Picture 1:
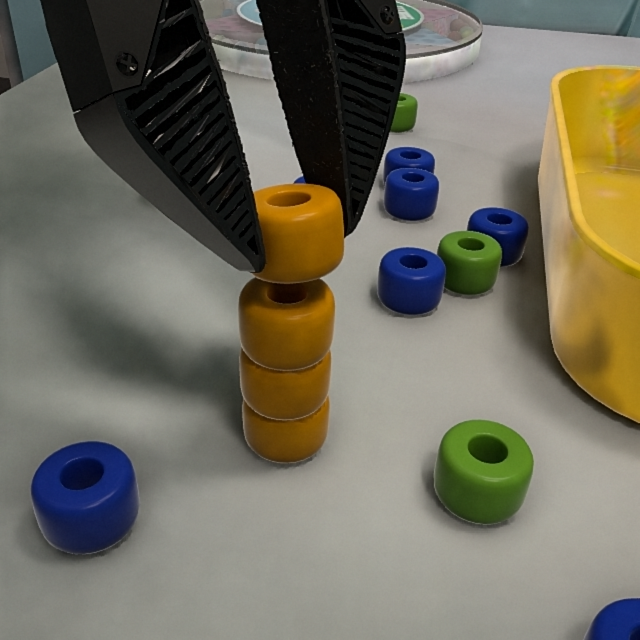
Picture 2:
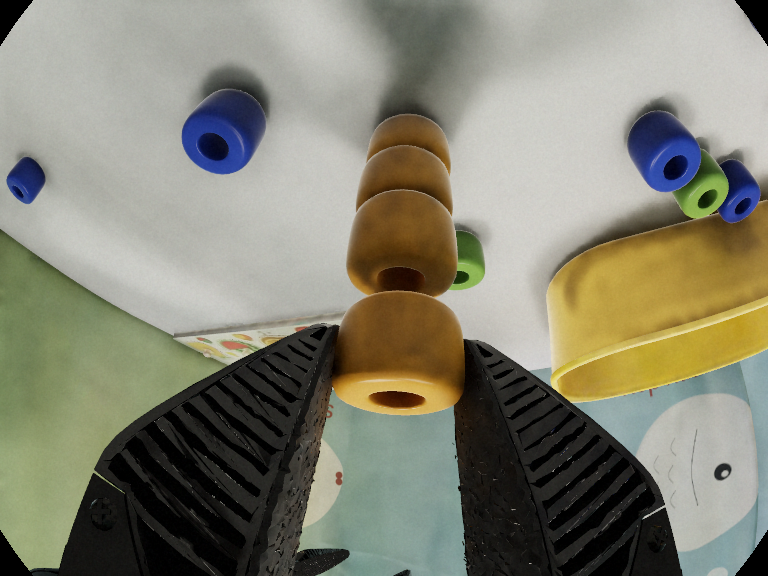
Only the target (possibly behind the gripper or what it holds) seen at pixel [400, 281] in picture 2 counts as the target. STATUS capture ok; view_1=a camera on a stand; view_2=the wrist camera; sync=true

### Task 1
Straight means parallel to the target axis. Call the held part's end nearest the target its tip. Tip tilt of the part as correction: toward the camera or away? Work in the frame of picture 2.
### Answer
As correction, the tip should be tilted 8° toward the camera.
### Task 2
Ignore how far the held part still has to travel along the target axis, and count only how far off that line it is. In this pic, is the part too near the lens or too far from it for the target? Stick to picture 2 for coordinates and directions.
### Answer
Too far
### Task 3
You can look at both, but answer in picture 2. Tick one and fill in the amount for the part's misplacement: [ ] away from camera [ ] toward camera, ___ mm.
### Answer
Away from camera, 2.2 mm
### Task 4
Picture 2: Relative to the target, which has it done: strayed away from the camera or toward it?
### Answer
away
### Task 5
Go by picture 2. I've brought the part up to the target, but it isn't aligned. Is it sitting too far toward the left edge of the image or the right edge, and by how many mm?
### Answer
The right edge, 0.7 mm
